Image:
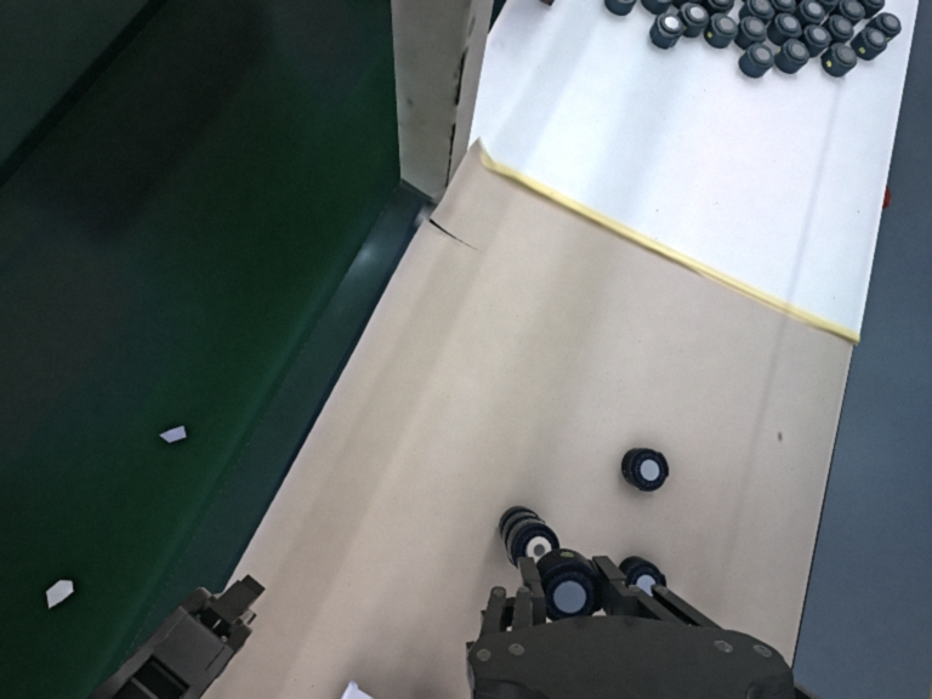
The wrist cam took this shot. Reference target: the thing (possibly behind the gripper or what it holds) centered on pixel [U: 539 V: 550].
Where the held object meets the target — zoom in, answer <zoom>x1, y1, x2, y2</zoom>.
<zoom>480, 520, 610, 650</zoom>
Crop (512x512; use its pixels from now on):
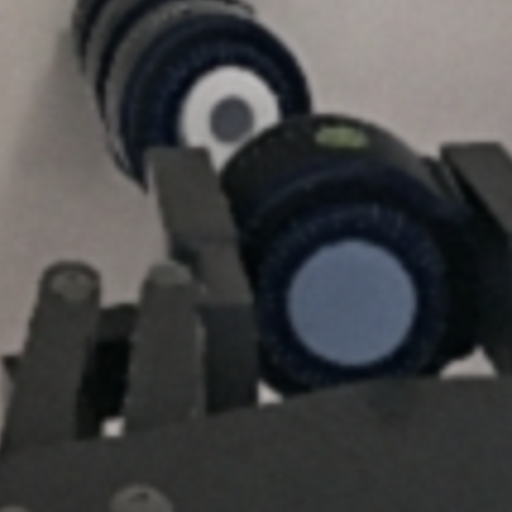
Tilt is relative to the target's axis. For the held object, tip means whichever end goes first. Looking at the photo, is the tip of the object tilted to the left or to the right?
To the right.
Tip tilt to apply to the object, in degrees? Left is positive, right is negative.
+7°
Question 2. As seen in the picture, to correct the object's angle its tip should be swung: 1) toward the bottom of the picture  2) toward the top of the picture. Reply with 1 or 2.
1
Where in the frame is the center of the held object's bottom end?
(331, 231)
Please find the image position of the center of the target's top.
(232, 122)
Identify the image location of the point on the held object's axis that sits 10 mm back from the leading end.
(354, 289)
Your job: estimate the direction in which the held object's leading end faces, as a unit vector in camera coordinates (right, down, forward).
[0.01, -0.03, 1.00]
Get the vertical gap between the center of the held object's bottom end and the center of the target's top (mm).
36.8 mm
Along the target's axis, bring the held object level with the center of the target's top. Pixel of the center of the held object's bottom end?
(233, 123)
